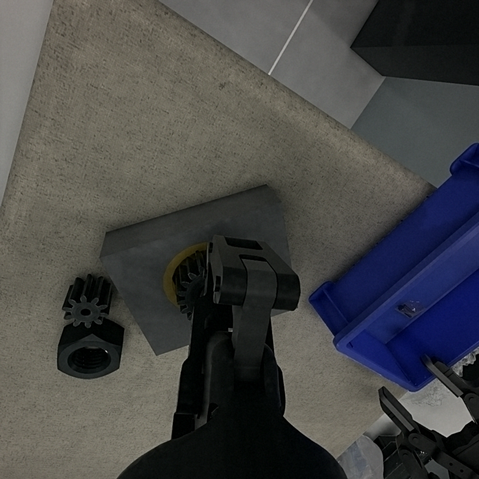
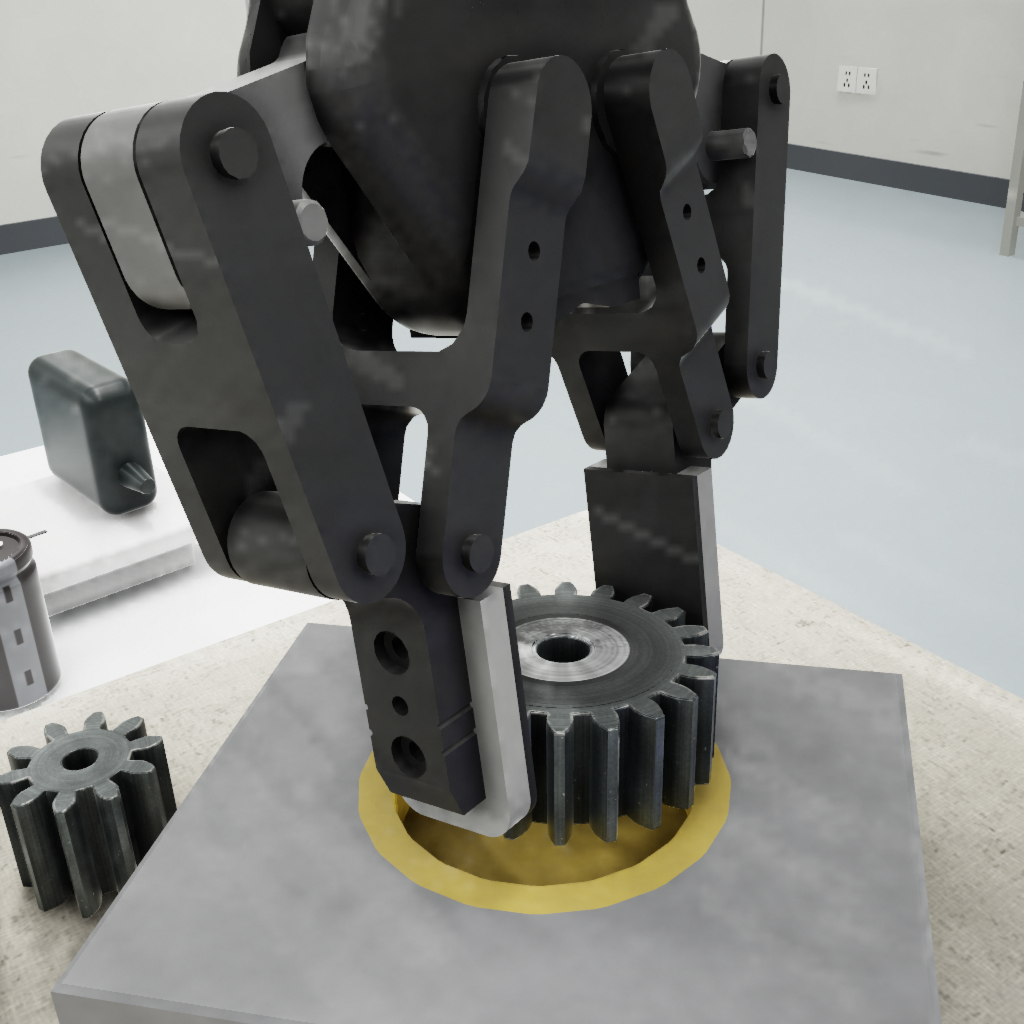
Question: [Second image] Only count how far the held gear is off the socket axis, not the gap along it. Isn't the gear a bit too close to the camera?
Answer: No
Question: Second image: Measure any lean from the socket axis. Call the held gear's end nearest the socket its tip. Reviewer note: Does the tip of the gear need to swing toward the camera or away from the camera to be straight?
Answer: The tip needs to swing 4° away from the camera.
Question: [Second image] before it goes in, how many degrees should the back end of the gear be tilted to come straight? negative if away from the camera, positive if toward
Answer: +4°
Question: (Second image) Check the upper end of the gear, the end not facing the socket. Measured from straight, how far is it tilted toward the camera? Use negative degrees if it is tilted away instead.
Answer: -4°
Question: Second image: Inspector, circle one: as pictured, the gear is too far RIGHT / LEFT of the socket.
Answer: Right
